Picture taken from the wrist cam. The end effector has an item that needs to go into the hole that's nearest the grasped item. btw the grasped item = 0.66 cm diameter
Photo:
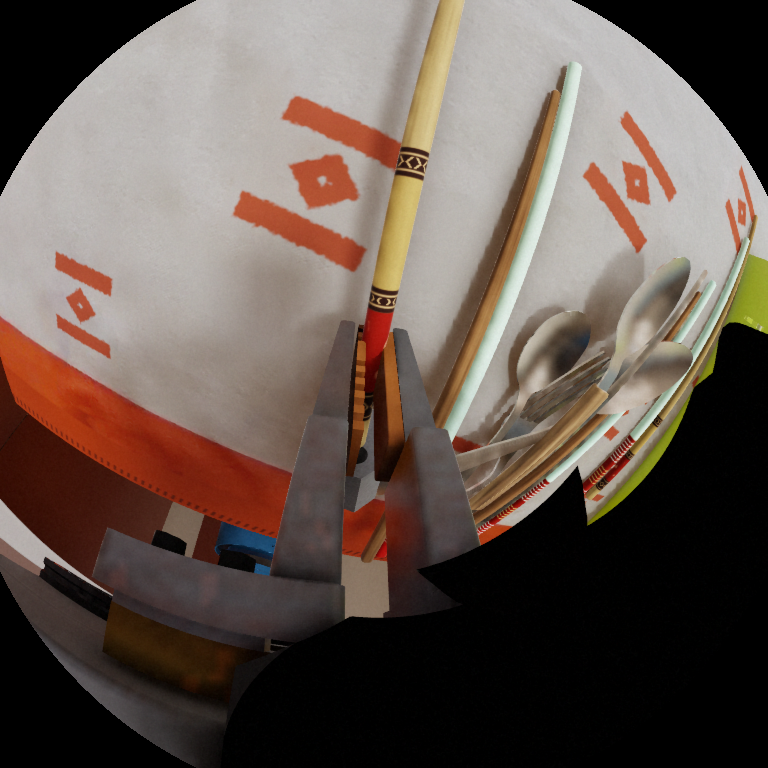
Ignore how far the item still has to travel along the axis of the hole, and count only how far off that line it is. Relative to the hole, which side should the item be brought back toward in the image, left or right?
Right

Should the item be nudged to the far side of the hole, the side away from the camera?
No

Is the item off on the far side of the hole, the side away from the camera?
Yes

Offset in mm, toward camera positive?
-2.8 mm
